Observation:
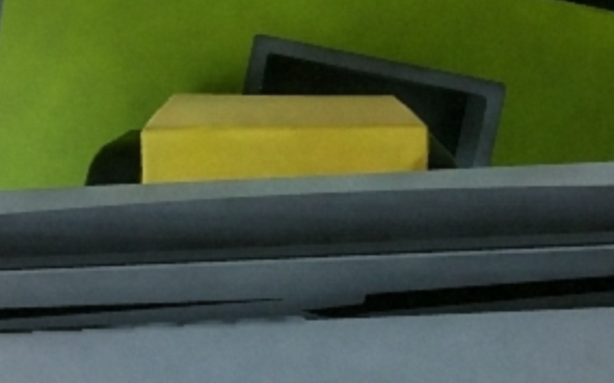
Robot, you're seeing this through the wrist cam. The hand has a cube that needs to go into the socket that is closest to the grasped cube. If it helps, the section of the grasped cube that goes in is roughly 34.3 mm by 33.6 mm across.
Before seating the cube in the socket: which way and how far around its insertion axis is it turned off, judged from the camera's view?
counterclockwise 11°

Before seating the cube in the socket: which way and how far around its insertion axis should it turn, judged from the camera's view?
clockwise 11°

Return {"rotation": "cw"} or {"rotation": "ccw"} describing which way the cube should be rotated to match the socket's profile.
{"rotation": "cw"}

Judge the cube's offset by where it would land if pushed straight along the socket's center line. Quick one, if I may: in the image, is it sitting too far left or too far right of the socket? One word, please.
left

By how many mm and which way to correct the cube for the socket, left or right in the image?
10.9 mm right

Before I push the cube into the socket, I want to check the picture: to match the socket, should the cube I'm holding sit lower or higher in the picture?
higher

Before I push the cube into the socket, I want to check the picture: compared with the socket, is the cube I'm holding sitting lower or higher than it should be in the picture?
lower
